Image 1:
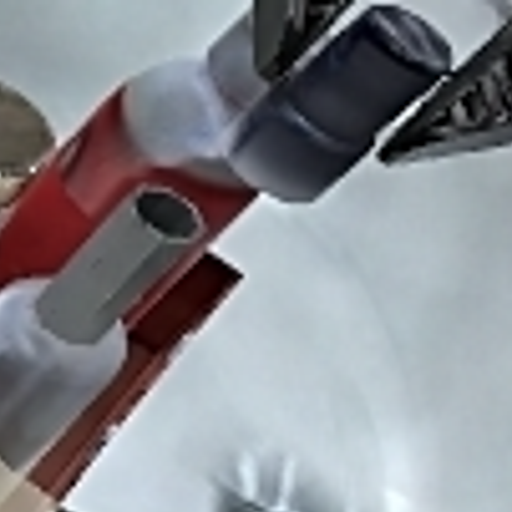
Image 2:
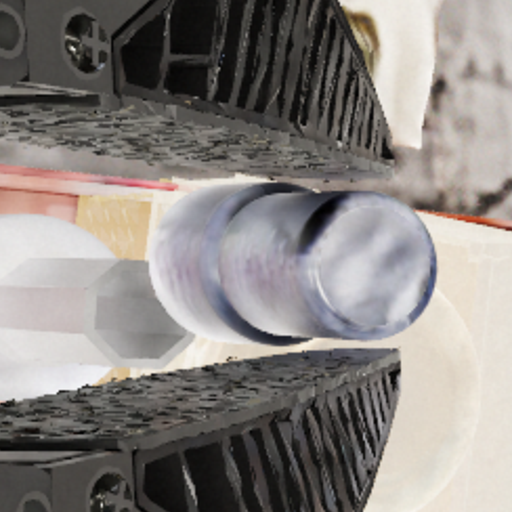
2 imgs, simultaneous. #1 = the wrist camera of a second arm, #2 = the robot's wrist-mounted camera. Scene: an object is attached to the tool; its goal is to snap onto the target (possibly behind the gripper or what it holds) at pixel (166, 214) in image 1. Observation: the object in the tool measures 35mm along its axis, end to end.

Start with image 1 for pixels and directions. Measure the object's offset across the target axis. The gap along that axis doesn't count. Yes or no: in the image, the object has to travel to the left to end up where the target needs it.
Yes
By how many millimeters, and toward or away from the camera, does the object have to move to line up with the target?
1.3 mm away from the camera.
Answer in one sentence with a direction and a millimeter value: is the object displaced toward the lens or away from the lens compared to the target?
It is displaced 1.3 mm toward the lens.
